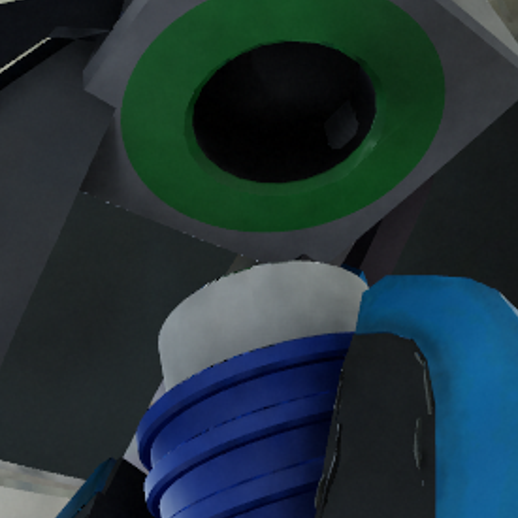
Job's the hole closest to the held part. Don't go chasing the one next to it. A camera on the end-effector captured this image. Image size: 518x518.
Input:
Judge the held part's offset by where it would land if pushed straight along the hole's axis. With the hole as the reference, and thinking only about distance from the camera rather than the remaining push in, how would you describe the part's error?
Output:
Further from the camera than the target
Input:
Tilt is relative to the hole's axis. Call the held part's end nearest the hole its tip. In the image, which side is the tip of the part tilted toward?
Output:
Left
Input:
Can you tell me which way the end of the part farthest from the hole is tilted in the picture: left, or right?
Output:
Right
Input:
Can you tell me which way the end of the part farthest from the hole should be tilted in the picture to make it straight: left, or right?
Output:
Left
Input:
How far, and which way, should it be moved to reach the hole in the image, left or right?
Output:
9.3 mm right
